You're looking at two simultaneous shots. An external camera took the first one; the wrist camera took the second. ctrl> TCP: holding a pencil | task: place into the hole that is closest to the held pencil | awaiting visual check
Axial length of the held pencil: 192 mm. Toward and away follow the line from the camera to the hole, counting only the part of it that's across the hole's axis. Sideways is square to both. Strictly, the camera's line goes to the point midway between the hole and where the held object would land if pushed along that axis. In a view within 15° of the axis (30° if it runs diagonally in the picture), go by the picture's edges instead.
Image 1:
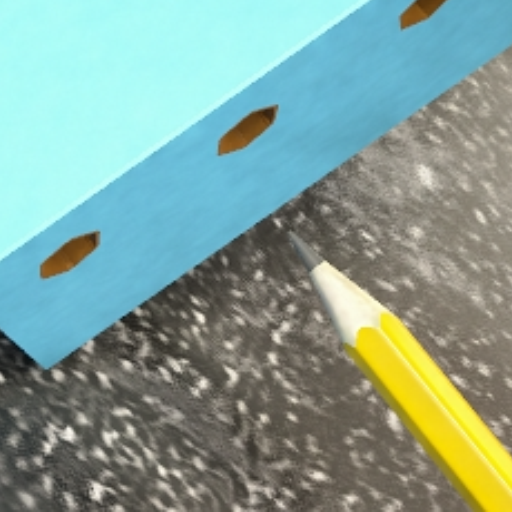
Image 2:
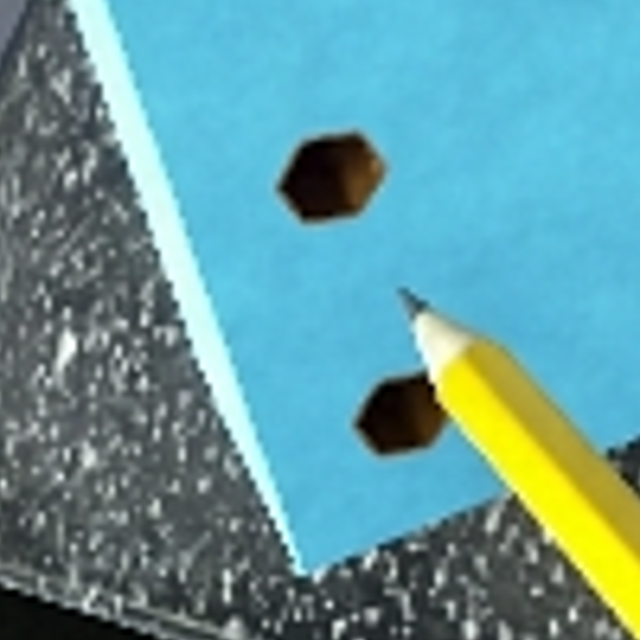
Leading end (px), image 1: (288, 231)
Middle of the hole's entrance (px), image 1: (247, 130)
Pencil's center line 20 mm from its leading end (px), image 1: (395, 364)
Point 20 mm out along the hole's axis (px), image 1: (346, 255)
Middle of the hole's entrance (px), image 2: (331, 177)
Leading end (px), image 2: (400, 290)
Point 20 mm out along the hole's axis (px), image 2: (405, 306)
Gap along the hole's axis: 1.33 cm
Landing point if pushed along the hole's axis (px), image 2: (351, 206)
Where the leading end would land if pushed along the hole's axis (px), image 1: (224, 149)
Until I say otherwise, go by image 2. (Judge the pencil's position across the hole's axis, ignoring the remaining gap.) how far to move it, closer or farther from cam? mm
closer, 3.7 mm
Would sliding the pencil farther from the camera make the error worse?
Yes
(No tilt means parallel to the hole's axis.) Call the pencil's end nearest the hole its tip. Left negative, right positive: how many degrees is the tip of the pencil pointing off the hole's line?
-7°
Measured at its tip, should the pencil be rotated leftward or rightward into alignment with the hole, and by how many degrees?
Rightward, 7°
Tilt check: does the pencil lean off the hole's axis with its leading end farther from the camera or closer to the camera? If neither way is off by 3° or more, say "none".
none
